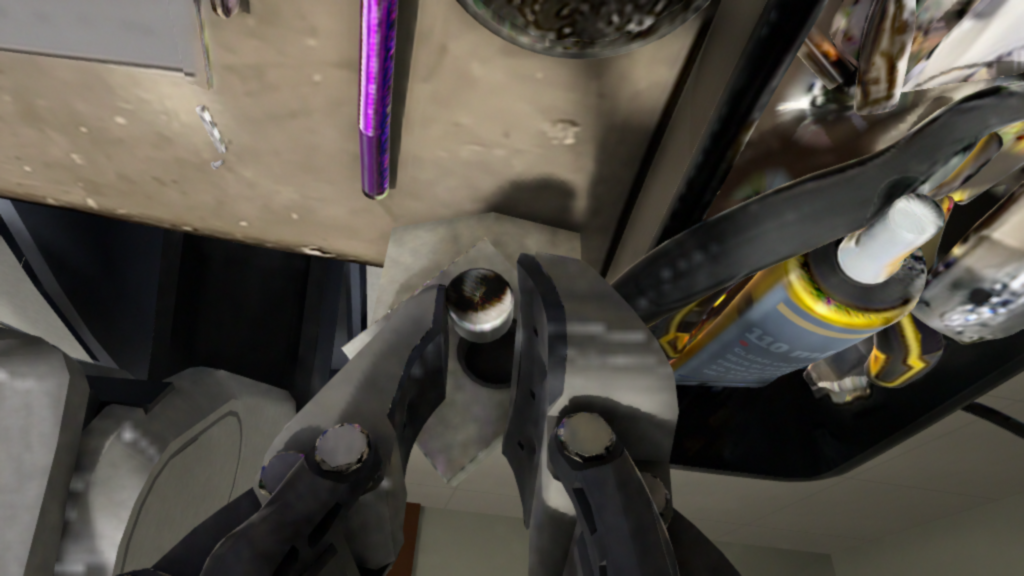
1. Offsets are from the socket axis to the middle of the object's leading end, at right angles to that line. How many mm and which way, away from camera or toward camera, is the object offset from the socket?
5.1 mm away from the camera.
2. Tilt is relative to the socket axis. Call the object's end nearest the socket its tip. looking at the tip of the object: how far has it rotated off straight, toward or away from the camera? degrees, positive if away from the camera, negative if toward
+4.4°
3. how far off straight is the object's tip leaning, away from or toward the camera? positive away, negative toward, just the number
+4.4°
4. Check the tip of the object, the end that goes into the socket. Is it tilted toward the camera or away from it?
Away from it
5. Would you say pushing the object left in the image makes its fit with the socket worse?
Yes
